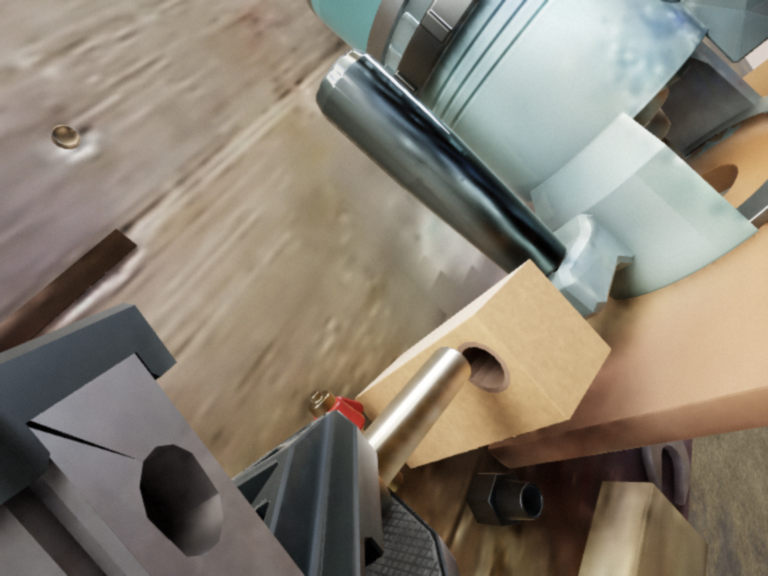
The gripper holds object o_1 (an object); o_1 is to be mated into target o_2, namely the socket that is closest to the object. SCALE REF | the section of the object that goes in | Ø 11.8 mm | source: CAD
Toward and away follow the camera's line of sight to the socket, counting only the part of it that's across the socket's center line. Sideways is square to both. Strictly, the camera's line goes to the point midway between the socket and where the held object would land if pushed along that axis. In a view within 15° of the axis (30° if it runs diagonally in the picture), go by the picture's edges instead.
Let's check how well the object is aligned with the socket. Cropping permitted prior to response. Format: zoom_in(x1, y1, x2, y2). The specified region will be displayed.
zoom_in(310, 260, 520, 470)
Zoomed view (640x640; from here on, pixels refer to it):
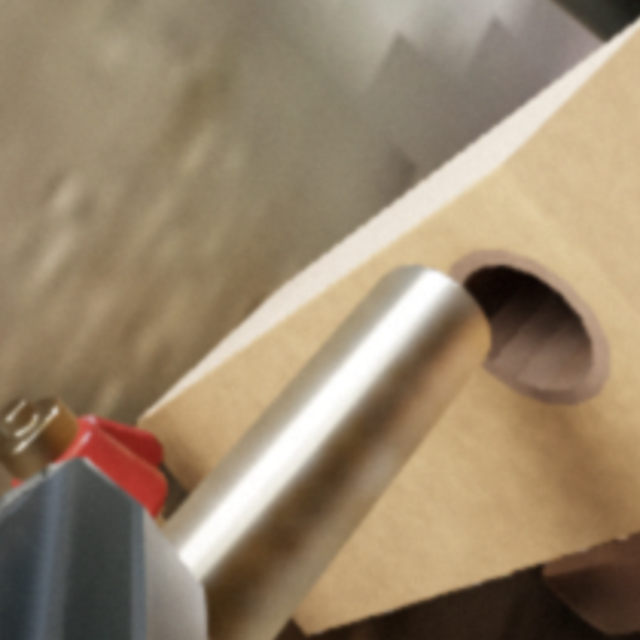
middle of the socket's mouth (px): (524, 328)
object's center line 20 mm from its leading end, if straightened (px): (307, 450)
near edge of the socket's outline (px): (559, 291)
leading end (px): (435, 314)
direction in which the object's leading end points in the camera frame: [0.59, -0.50, 0.63]
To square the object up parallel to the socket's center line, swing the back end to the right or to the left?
left
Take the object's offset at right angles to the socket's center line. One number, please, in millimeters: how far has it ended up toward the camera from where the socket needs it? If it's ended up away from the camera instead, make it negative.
+5.1 mm
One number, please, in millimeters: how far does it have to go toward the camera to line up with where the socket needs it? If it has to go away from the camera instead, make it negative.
-5.1 mm
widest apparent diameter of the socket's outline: 158 px
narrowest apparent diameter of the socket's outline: 96 px
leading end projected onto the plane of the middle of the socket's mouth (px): (491, 254)
